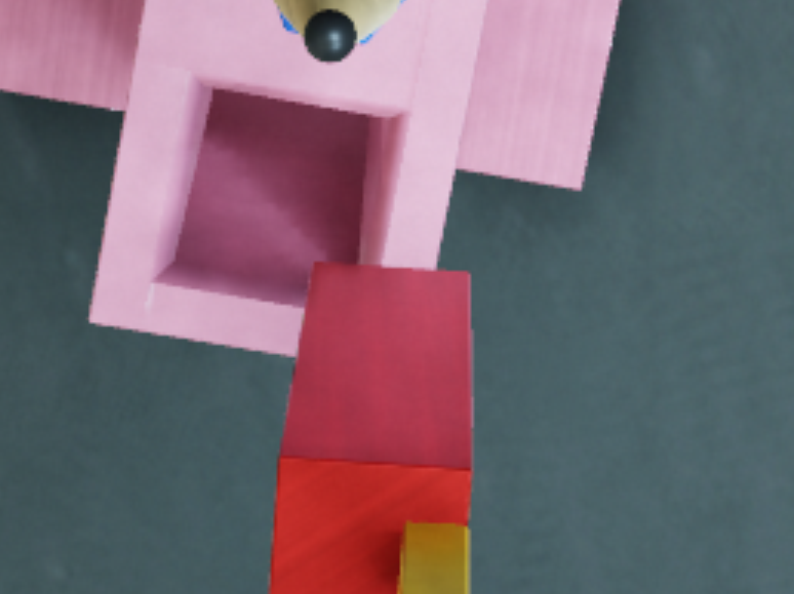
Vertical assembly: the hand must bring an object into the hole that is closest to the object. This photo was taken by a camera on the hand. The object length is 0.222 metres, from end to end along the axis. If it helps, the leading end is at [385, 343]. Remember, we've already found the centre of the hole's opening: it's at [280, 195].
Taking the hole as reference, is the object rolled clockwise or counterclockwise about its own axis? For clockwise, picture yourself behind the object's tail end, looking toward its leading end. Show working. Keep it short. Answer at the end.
Across its leading end, its midline runs from [306, 337] to [464, 348]
Matched to the hole, that would run from [307, 329] to [463, 356]
So it's rolled about 6° counterclockwise
Answer: Counterclockwise
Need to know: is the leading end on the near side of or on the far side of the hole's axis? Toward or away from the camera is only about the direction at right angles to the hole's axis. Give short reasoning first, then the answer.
Leading end at [385, 343], hole at [280, 195]
Gap along the axis ≈ 26.9 mm
Pushed straight in, it lands at [390, 246]
Its miss has a component of 41.2 px to the far side
Scale that way ≈ 9.31 px/mm
Offset = 41.2 / 9.31 = 4.4 mm
Answer: Far side
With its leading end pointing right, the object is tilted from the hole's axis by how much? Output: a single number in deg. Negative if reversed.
1
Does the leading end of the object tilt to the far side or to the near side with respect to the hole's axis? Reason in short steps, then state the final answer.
If it were straight, the object would be seen about 21° from end-on
It's seen about 16° from end-on
Its tail end leans 21 - 16 = 5° to the near side, so its leading end points to the far side
Answer: Far side
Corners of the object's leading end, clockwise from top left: [312, 260], [470, 271], [458, 425], [300, 414]
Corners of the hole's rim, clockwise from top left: [192, 75], [406, 112], [367, 313], [155, 278]
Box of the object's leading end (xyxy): [300, 260, 470, 425]
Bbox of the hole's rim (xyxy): [155, 75, 406, 313]
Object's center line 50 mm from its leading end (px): [371, 514]
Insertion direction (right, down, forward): [-0.05, -0.21, 0.98]
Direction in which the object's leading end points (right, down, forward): [-0.05, -0.12, 0.99]
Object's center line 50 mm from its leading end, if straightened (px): [374, 571]
